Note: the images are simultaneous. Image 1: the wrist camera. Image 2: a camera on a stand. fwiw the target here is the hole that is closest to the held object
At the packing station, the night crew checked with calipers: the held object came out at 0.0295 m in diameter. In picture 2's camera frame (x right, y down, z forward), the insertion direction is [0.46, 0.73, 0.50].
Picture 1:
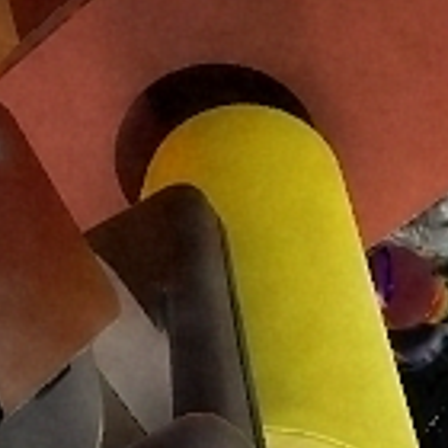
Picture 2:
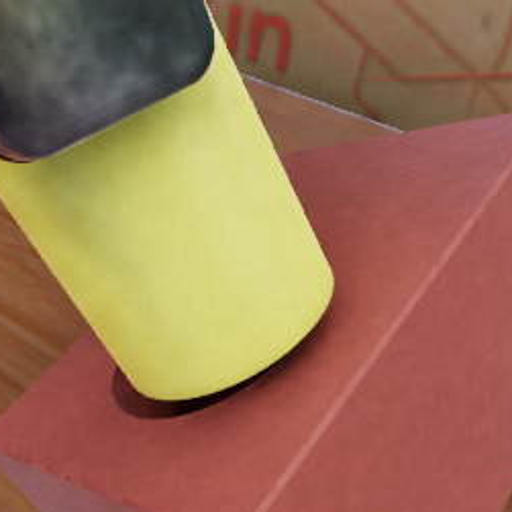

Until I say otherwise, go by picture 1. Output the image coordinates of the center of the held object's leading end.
(244, 196)

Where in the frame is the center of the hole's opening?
(217, 160)

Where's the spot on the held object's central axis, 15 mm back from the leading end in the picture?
(244, 251)

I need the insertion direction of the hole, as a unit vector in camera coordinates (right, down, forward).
[-0.02, -0.33, 0.94]

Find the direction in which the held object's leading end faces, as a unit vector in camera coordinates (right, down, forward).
[-0.02, -0.31, 0.95]

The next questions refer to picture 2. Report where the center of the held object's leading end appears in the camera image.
(227, 322)

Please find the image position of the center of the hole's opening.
(207, 338)

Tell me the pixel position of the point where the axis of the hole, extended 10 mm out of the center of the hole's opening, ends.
(172, 281)

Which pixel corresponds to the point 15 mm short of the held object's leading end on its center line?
(171, 226)

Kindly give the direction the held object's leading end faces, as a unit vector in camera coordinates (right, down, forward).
[0.47, 0.74, 0.49]

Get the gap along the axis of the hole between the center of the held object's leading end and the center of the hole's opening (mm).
3

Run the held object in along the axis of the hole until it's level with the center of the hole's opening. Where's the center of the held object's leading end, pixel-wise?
(237, 339)

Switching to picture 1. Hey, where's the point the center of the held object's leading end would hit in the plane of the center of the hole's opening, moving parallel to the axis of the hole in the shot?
(244, 186)

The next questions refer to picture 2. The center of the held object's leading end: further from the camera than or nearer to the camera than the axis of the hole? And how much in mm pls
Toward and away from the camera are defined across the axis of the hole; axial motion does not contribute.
5 mm nearer
